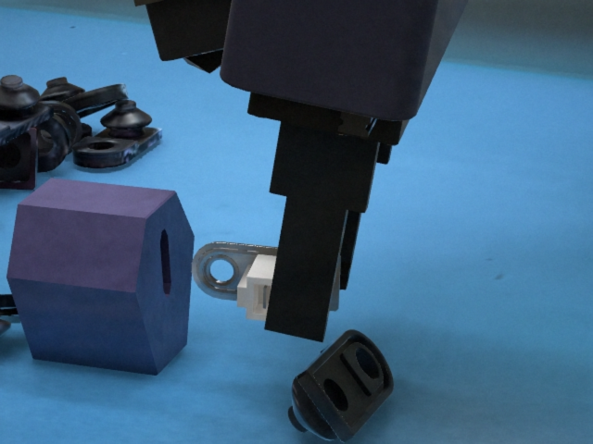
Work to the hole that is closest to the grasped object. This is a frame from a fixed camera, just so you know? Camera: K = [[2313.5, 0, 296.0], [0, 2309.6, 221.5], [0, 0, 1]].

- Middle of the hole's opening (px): [165, 263]
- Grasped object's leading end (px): [191, 267]
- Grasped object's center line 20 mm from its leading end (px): [263, 274]
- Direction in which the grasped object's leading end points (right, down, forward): [-0.98, -0.10, 0.16]
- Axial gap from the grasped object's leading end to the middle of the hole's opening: 7.8 mm
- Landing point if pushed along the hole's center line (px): [165, 264]
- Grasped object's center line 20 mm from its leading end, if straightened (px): [259, 275]
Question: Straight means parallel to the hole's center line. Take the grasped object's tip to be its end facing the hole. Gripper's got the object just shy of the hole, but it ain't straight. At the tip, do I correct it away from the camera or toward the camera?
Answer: Away
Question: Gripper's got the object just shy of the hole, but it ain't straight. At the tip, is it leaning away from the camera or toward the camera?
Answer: Toward
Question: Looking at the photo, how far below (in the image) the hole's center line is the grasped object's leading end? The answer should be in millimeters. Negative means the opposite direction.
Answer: +0.3
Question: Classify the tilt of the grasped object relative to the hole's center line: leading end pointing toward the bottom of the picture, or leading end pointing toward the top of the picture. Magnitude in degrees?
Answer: 1 degree down
